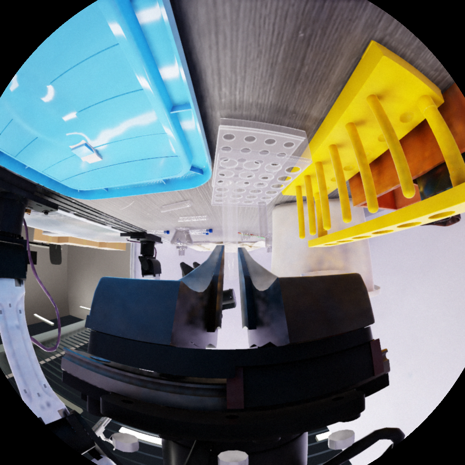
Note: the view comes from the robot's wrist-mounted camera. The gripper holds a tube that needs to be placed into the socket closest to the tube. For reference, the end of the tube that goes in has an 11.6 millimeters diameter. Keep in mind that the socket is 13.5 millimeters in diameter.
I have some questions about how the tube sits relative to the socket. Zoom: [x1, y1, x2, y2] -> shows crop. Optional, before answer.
[180, 140, 280, 240]
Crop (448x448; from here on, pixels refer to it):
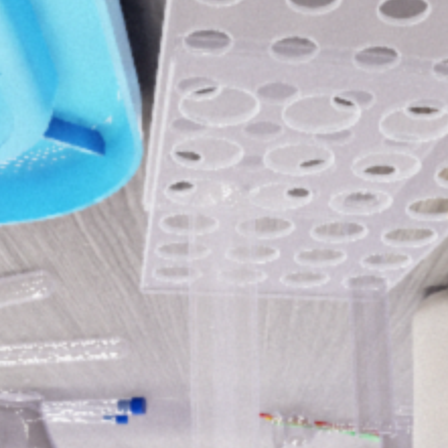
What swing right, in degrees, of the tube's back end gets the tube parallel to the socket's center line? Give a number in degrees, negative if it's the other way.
-1
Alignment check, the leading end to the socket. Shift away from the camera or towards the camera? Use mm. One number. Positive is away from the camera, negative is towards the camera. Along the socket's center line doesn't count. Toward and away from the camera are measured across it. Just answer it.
-1.7
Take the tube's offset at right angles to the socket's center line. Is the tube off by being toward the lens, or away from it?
Away from the lens, 1.7 mm.
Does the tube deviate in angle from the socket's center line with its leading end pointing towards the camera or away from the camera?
towards
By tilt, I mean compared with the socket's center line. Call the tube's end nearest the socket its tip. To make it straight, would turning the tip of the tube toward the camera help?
No
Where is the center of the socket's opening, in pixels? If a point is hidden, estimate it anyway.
(219, 107)
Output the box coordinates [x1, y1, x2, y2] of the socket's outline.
[181, 88, 258, 125]
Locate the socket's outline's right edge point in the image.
(258, 107)
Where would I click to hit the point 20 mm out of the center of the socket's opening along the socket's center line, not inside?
(219, 208)
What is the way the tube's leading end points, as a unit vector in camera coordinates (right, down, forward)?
[-0.02, -0.99, -0.10]
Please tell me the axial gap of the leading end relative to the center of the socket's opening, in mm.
13.7
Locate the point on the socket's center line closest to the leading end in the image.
(219, 175)
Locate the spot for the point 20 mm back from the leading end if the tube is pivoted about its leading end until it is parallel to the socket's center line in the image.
(221, 287)
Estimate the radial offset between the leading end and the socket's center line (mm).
1.7
